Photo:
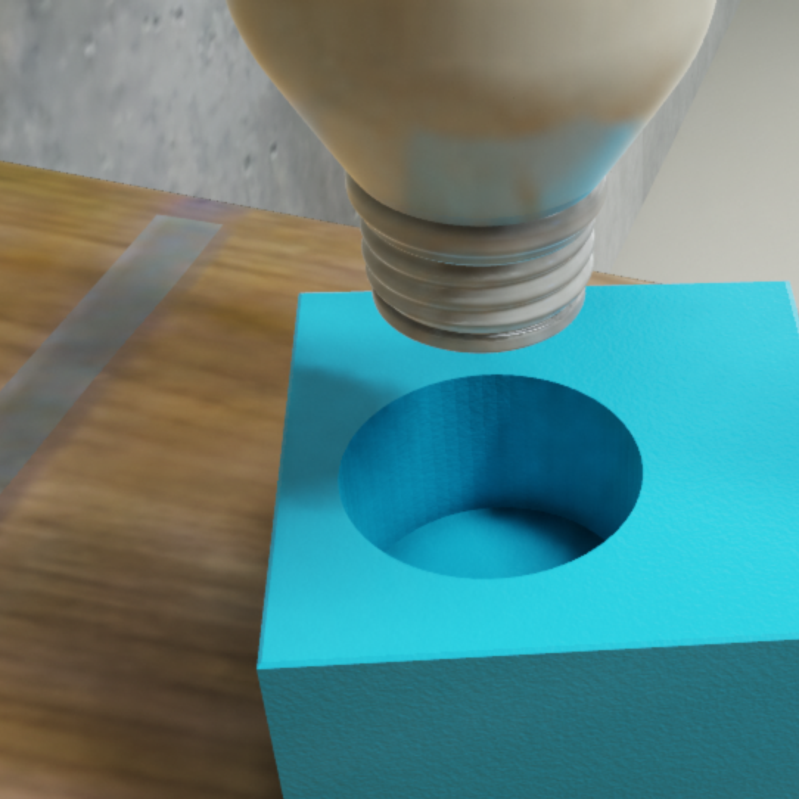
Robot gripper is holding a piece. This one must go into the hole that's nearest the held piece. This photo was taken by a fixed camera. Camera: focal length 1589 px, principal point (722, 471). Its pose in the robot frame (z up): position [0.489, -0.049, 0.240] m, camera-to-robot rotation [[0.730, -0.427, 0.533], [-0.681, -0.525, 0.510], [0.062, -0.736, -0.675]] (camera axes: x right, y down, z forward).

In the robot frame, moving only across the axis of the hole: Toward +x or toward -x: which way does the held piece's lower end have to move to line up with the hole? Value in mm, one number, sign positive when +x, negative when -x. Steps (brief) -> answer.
Move to the right ≈ 0.6 mm, along [0.82, -0.57, 0.00]
Move further from the camera ≈ -4.7 mm, along [0.57, 0.82, 0.00]
x: 0.6 × 0.82 + -4.7 × 0.57 = -2.2 mm
Final answer: -2.2
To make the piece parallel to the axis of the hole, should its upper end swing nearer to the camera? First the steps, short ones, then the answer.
If it were straight, the piece would be seen about 54° from end-on
It's seen about 55° from end-on
Its upper end leans 55 - 54 = 1° further from the camera, so its lower end points nearer to the camera
Final answer: Yes
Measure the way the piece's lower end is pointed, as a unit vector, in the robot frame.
[-0.04, -0.01, -1.00]
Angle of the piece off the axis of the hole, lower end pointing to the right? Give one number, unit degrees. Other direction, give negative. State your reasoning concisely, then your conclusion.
Lower end at (479, 292)
30 mm back along its center line: (476, 121)
If it were straight, that would be at (471, 124)
The difference has a component of 5.5 px to the right
At about 6.98 px/mm, that's 5.5 / 6.98 = 0.8 mm
Its upper end leans asin(0.8 / 30) = 2° that way, so its lower end points to the left
Final answer: -2
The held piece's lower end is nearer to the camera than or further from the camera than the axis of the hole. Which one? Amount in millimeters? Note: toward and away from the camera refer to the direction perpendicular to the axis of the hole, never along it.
4.7 mm further
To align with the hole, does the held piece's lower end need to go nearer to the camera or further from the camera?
Nearer
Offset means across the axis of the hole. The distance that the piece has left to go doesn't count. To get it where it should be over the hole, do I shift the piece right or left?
right
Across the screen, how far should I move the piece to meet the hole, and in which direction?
0.6 mm to the right
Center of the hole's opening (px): (492, 469)
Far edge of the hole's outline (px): (487, 374)
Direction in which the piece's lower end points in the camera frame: [-0.08, 0.76, 0.65]
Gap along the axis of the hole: 33.5 mm
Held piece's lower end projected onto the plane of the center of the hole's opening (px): (487, 451)
